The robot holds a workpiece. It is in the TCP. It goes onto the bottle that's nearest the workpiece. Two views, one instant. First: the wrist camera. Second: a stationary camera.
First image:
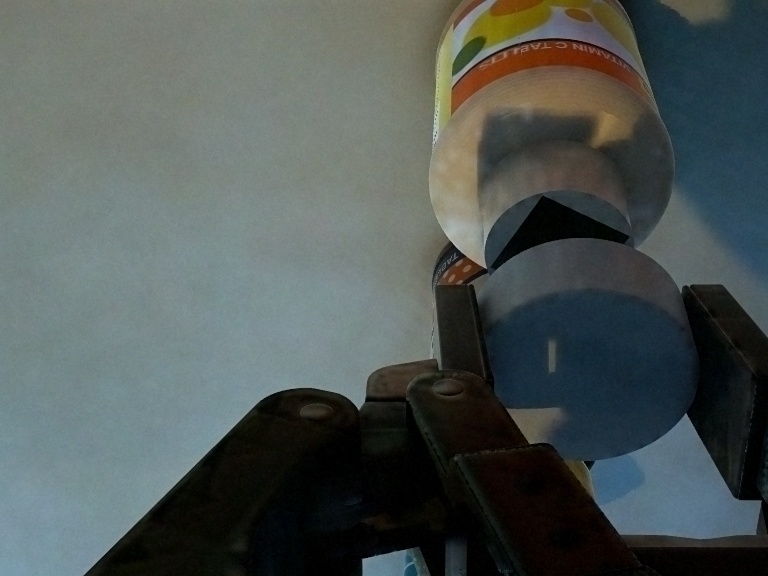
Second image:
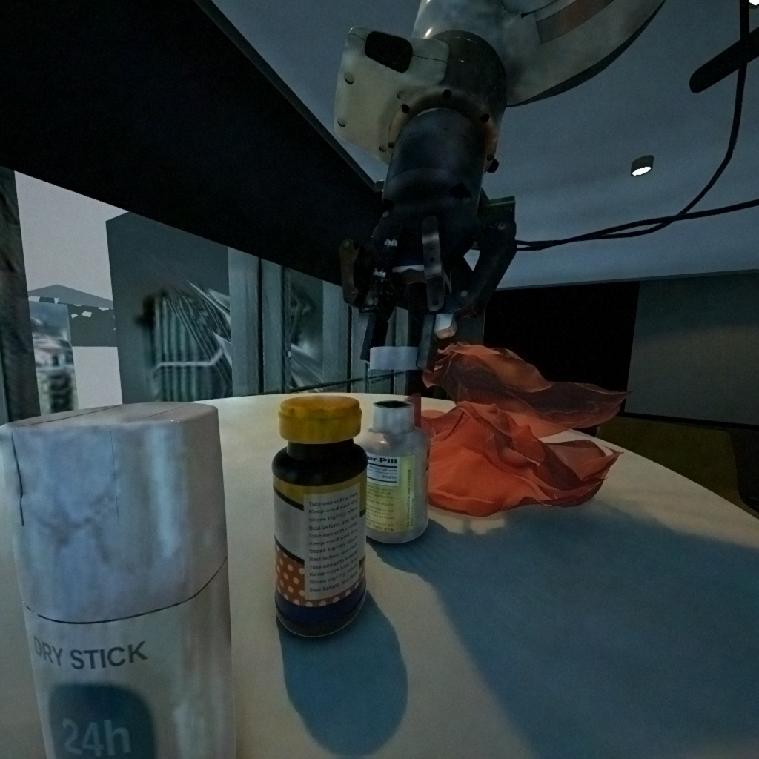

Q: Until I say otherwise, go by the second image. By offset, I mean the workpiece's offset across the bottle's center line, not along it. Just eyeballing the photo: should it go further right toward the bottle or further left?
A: It should go further left.
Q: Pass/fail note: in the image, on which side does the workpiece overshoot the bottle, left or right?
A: Right
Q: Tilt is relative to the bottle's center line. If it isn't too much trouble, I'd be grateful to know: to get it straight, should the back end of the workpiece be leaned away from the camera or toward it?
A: Toward
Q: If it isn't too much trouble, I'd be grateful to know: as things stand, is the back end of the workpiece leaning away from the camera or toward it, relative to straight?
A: Away
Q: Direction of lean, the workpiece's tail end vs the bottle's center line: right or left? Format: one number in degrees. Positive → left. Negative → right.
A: 0
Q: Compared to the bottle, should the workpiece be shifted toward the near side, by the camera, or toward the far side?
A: Toward the near side, 1.3 mm.
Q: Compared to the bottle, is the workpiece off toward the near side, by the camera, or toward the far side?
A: Toward the far side, 1.3 mm.
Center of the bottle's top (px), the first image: [558, 252]
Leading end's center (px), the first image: [576, 327]
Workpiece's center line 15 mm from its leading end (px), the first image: [581, 380]
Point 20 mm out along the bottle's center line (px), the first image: [566, 314]
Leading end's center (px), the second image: [396, 369]
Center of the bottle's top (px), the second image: [393, 404]
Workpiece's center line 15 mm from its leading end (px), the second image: [396, 349]
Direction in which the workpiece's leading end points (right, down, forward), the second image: [-0.01, 1.00, 0.04]
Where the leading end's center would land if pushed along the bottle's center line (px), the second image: [396, 404]
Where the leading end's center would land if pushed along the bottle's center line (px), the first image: [565, 245]
